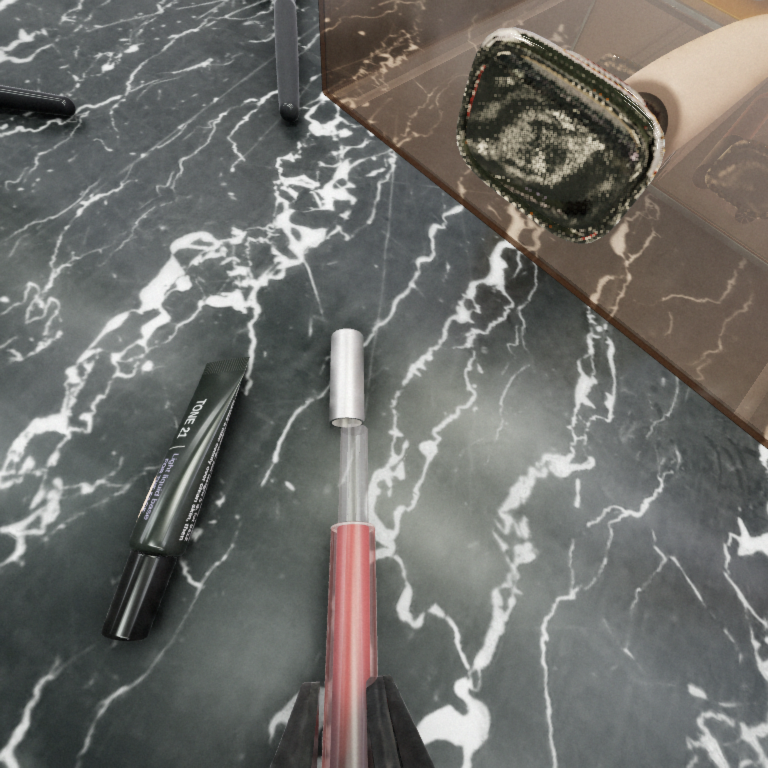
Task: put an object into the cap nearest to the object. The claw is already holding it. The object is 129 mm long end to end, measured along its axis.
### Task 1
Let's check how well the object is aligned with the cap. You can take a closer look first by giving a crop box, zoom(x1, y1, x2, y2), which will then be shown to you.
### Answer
zoom(300, 410, 440, 550)
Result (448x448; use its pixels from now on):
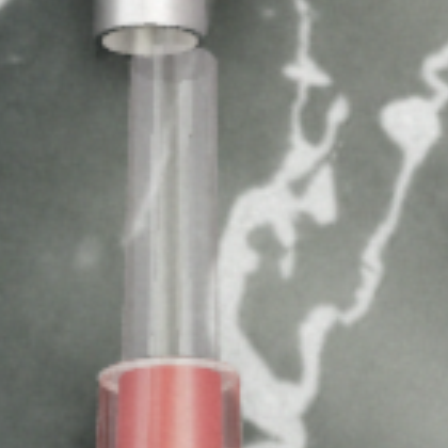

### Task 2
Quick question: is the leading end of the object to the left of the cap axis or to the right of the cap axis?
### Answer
right

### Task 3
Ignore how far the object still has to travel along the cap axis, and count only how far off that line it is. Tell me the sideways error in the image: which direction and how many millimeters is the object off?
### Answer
Right, 3 mm

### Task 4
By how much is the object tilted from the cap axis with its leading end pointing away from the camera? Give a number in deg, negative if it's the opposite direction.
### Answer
9.6

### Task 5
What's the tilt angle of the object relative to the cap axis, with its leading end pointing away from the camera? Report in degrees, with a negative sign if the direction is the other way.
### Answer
9.6

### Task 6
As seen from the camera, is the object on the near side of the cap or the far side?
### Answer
near

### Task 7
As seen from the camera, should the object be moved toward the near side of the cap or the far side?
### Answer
far

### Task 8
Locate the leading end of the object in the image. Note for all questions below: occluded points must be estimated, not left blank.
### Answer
(173, 63)

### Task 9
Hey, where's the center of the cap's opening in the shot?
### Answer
(150, 41)

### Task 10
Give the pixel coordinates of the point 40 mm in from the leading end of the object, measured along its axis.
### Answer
(169, 407)

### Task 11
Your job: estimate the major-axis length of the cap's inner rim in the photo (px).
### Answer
95 px

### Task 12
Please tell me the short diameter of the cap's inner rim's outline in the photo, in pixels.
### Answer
29 px

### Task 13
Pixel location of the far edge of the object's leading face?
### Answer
(173, 82)

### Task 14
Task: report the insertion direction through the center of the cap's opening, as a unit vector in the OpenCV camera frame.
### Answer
[-0.03, -0.92, 0.39]

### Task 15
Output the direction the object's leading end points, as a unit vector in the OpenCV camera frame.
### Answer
[-0.03, -0.84, 0.54]

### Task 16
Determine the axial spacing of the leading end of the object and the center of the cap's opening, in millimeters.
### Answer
4 mm

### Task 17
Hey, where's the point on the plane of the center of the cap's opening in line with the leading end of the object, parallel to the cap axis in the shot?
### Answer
(173, 35)
